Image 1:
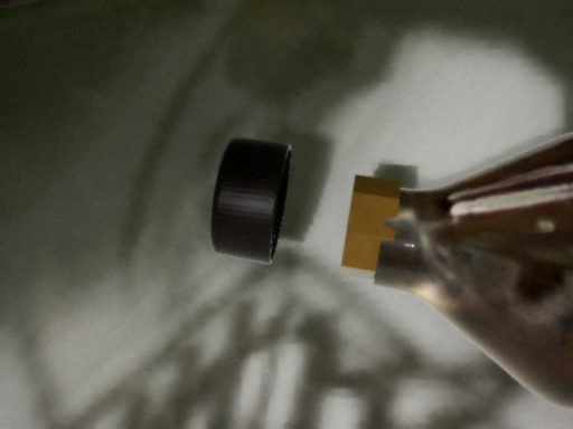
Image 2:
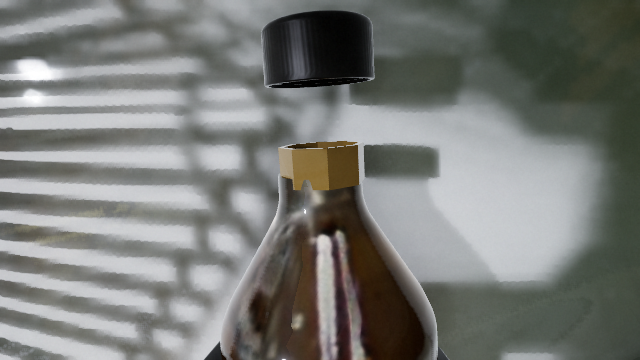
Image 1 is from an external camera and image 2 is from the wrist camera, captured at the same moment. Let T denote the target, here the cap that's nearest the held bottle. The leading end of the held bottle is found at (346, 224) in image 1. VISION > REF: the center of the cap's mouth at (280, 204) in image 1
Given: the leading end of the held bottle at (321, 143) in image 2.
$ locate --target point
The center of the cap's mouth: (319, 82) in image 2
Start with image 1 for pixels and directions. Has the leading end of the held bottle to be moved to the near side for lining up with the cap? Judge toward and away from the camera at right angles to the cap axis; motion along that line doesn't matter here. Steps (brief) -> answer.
Image 1: leading end at (346, 224), cap at (280, 204)
Image 2: leading end at (321, 143), cap at (319, 82)
Let g be the gap along the axis, d the offset away from image 1's camera, and s the offset downward in image 1
s ≈ 2.3 mm
In image 1 it looks 17.7 mm out along the axis: 1.0 g + 0.09 d = 17.7
In image 2 it looks -0.6 mm across the axis (right is positive): 0.53 d - 0.85 s = -0.6
Solving: g = 17.5 mm, d = 2.6 mm
So: Yes
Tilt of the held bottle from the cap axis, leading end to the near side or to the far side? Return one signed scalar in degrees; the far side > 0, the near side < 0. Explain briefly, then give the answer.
If it were straight, the held bottle would be seen about 91° from end-on
It's seen about 89° from end-on
Its tail end leans 91 - 89 = 2° to the near side, so its leading end points to the far side
So: +2
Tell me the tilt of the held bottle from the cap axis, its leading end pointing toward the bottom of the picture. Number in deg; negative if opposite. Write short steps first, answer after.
Leading end at (346, 224)
50 mm back along its center line: (546, 254)
If it were straight, that would be at (544, 257)
The difference has a component of 3.1 px toward the top of the picture
At about 4.0 px/mm, that's 3.1 / 4.0 = 0.8 mm
Its tail end leans asin(0.8 / 50) = 1° that way, so its leading end points toward the bottom of the picture
So: +1
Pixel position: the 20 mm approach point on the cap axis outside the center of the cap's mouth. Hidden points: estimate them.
(358, 217)
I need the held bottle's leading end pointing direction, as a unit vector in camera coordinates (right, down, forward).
[-0.98, -0.15, 0.11]
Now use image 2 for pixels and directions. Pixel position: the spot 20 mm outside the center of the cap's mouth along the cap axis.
(323, 153)
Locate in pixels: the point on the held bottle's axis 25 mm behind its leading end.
(325, 223)
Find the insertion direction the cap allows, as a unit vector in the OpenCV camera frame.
[-0.06, -0.98, -0.21]
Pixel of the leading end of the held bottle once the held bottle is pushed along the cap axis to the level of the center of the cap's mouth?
(317, 83)
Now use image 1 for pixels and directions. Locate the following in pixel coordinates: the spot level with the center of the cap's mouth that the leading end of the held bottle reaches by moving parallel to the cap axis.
(279, 213)
